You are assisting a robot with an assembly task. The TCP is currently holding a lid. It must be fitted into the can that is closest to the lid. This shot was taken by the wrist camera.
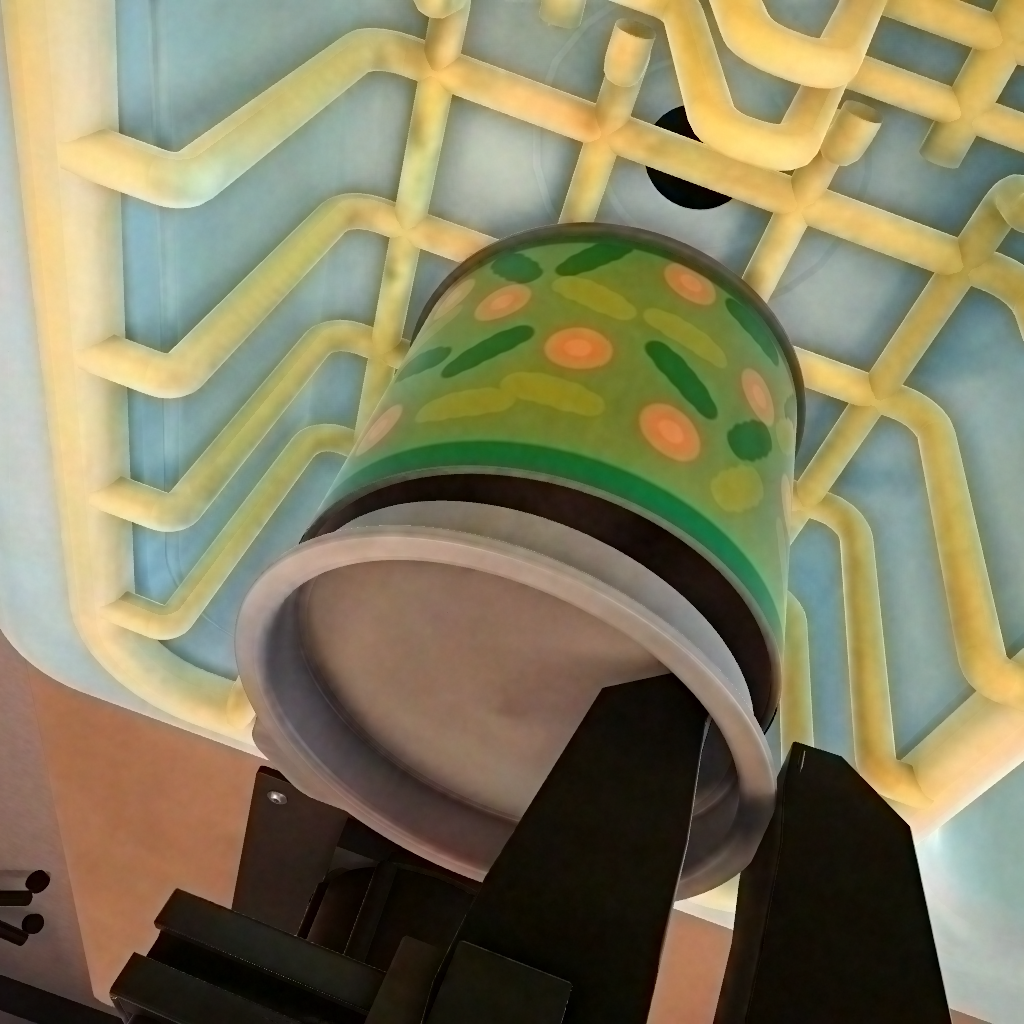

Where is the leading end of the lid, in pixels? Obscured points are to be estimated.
[513, 682]
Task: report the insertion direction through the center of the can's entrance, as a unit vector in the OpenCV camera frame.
[0.24, -0.66, 0.71]
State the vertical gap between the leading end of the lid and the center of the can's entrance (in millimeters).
4 mm
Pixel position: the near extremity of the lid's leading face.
[563, 520]
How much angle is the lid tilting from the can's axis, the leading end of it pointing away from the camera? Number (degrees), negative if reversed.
0
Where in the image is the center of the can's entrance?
[524, 657]
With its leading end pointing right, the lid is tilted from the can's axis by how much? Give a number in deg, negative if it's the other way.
5
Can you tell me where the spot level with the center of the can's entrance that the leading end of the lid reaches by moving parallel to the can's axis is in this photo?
[522, 655]
